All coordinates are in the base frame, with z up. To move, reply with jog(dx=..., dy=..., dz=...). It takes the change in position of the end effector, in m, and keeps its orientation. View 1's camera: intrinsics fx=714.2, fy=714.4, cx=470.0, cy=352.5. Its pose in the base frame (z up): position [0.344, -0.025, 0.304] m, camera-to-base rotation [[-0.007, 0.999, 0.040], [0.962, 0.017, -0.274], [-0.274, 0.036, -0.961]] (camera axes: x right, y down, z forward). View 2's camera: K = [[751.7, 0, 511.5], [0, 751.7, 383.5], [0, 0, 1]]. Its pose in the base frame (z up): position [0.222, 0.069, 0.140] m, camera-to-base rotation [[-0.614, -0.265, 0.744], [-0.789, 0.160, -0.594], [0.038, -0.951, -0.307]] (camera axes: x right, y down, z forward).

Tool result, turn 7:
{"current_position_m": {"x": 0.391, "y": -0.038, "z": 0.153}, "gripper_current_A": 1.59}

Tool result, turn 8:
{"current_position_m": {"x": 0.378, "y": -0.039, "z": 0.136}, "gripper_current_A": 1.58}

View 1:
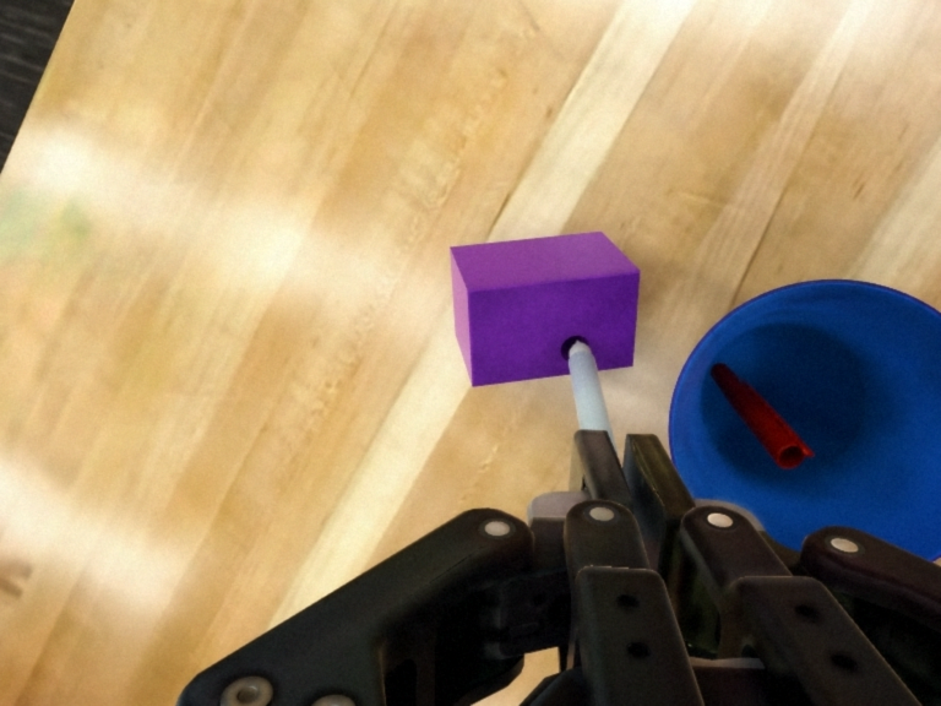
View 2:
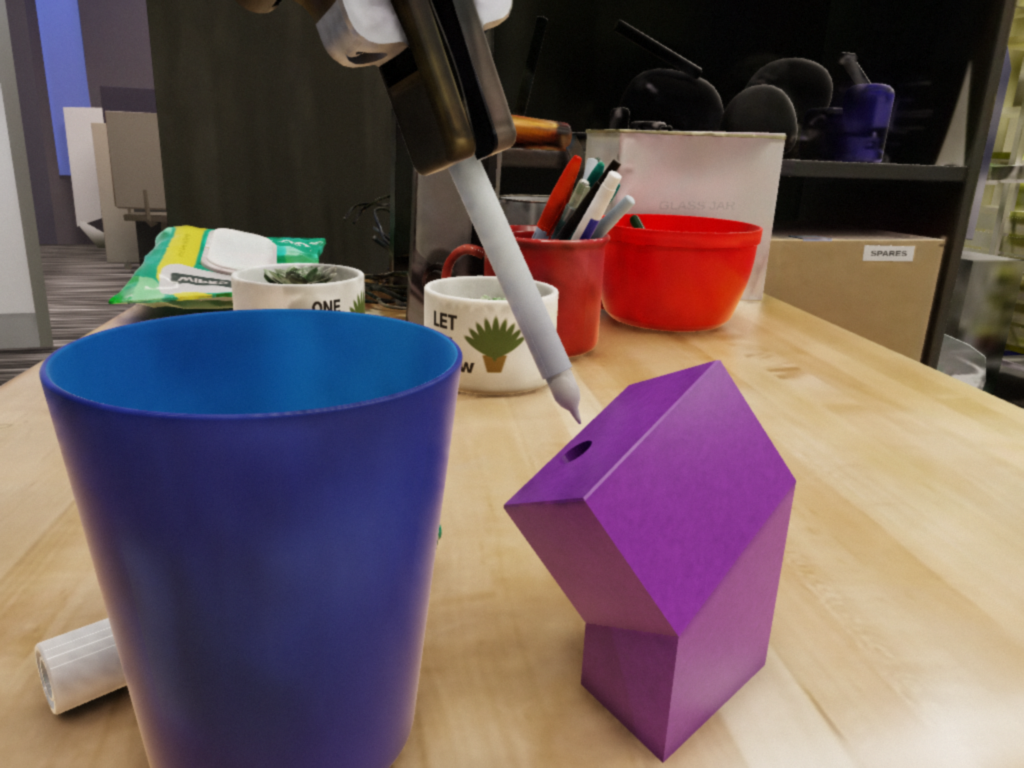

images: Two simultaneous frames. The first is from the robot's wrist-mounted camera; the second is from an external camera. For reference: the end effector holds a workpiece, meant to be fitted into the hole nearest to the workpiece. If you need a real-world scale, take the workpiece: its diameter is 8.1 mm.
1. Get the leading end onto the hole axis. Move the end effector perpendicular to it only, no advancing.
jog(dx=0.006, dy=0.001, dz=-0.004)

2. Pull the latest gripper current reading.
1.58 A
